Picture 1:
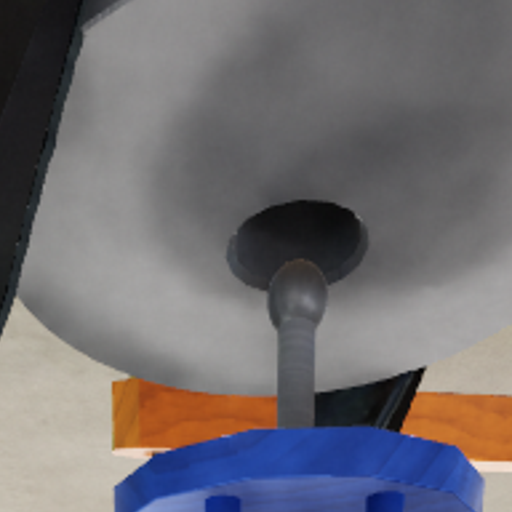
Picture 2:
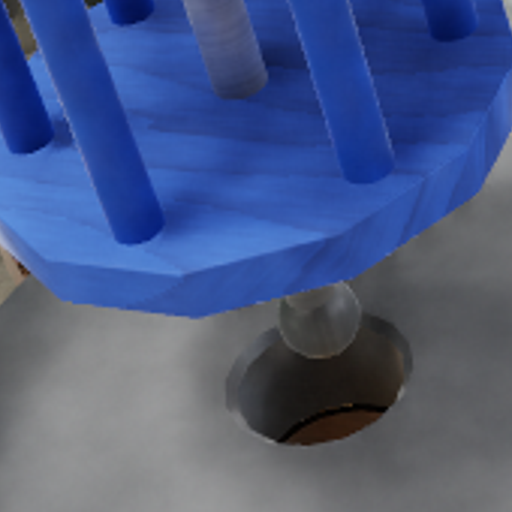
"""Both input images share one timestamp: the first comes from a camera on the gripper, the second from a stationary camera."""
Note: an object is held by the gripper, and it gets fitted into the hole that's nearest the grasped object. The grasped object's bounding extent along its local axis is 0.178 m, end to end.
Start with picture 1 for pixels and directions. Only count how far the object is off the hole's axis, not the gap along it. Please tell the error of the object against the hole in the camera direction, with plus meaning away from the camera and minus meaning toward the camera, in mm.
-1.9 mm

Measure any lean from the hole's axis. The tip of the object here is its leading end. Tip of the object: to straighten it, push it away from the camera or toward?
Away

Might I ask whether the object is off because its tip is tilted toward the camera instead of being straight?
Yes

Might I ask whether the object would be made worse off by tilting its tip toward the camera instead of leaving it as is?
Yes
